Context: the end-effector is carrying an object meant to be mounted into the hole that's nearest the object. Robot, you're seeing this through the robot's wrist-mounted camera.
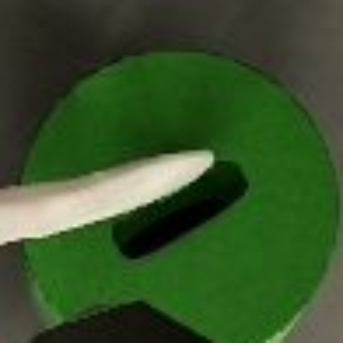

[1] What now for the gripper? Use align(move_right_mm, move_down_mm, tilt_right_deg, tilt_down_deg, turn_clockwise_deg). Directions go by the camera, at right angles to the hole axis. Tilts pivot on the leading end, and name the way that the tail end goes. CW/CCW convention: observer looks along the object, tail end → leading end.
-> align(-1.8, 4.2, 13, -11, 0)
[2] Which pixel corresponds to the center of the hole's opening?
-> (177, 206)
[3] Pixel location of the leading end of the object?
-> (190, 174)
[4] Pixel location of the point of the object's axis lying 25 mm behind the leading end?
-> (153, 182)
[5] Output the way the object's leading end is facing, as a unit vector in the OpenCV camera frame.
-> [0.25, -0.05, 0.97]
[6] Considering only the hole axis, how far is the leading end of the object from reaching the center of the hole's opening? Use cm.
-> Can't tell exactly from nearly end-on: roughly 0.00 to 2.20 cm. A look from the side would help.
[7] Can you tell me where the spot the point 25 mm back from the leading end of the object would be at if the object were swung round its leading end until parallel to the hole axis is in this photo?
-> (196, 143)
